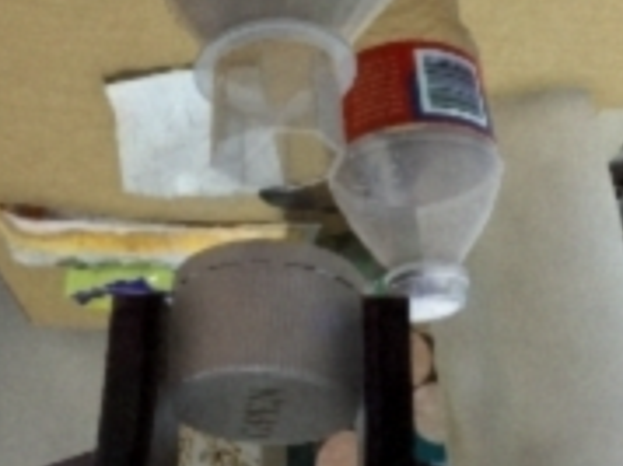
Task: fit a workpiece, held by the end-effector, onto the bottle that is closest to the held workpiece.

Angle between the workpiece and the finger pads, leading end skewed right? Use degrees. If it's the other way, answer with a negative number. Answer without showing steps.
0
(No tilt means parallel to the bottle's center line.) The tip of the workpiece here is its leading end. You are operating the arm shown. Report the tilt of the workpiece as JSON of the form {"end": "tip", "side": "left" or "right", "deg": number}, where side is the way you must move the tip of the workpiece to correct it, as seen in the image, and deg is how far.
{"end": "tip", "side": "left", "deg": 4}
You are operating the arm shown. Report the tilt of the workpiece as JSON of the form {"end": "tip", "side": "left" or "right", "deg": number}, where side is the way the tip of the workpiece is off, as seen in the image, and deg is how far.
{"end": "tip", "side": "right", "deg": 4}
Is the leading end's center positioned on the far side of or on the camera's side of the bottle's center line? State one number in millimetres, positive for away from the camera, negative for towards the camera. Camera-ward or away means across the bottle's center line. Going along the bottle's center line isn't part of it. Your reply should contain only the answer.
-10.3
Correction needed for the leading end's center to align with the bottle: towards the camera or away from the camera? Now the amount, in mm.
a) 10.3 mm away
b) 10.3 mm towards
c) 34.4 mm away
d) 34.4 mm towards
a
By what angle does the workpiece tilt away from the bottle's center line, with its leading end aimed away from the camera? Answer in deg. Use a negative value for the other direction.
10
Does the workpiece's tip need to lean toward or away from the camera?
It needs to lean toward the camera.
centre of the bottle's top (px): (278, 160)
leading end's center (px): (269, 291)
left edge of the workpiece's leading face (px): (172, 287)
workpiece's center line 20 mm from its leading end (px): (262, 407)
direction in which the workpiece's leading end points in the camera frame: [0.04, -0.73, 0.68]
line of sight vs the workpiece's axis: 60°
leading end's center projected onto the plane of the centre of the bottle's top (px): (265, 132)
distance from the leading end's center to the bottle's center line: 10.6 mm
